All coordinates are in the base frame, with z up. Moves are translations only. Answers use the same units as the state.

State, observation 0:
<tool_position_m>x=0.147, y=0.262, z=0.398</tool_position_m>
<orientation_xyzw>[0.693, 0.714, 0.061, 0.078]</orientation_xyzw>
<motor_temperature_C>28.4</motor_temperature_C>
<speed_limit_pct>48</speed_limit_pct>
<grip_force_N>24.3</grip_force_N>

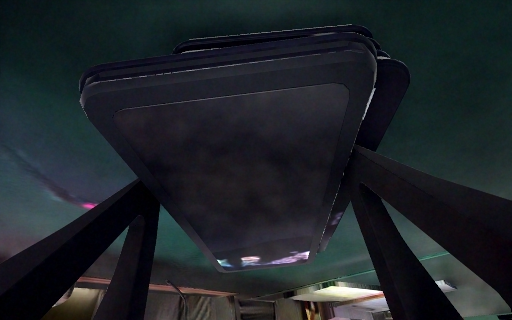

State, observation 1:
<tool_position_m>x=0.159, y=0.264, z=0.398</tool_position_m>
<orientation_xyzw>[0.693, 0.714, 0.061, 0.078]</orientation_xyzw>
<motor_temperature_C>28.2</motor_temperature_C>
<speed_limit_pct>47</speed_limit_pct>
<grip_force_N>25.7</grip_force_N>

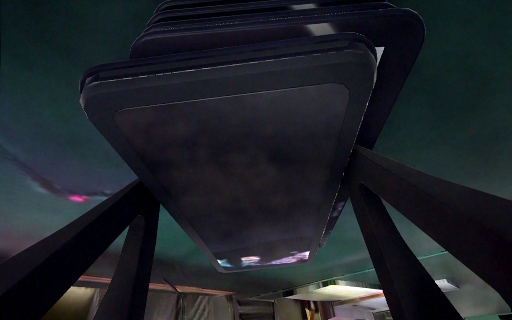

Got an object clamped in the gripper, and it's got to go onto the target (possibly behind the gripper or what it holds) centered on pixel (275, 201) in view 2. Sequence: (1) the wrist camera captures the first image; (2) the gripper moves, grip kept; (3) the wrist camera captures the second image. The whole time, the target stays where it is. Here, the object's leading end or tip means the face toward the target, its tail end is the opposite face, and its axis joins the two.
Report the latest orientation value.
[0.693, 0.714, 0.061, 0.078]
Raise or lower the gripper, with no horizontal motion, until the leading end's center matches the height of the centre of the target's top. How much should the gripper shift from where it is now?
x=0.000, y=0.000, z=-0.003
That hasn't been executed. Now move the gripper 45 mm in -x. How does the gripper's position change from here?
x=-0.045, y=0.000, z=0.000
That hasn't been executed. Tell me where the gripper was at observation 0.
x=0.147, y=0.262, z=0.398
